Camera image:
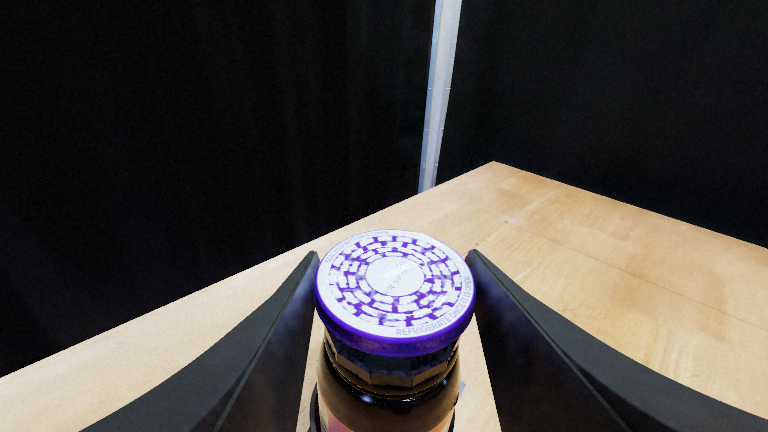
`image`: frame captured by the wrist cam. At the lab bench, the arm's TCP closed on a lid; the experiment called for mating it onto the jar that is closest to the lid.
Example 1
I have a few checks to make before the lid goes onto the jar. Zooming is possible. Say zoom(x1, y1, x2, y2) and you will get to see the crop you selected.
zoom(250, 162, 520, 432)
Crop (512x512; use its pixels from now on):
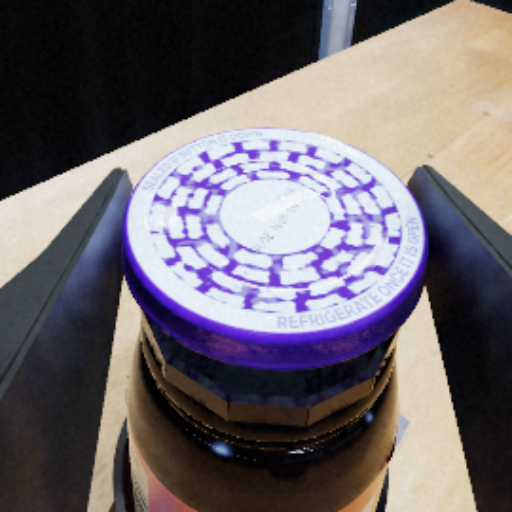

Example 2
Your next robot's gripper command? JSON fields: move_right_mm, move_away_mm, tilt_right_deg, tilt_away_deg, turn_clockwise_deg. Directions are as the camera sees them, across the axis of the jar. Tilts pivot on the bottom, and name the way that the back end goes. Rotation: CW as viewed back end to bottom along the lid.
{"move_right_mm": 0.6, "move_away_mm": -0.5, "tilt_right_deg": 1, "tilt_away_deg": 1, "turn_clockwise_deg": 0}

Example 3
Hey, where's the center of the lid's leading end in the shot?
(273, 237)

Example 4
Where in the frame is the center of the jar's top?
(271, 287)

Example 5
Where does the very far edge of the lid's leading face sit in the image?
(281, 150)

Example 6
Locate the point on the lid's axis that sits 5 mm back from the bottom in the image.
(274, 221)

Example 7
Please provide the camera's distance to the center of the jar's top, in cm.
14.7 cm

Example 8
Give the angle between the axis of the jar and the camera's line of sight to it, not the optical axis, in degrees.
42°

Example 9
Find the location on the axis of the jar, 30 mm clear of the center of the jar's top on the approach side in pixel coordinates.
(280, 187)

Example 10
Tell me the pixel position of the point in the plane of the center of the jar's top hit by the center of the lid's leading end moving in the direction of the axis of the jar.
(269, 285)
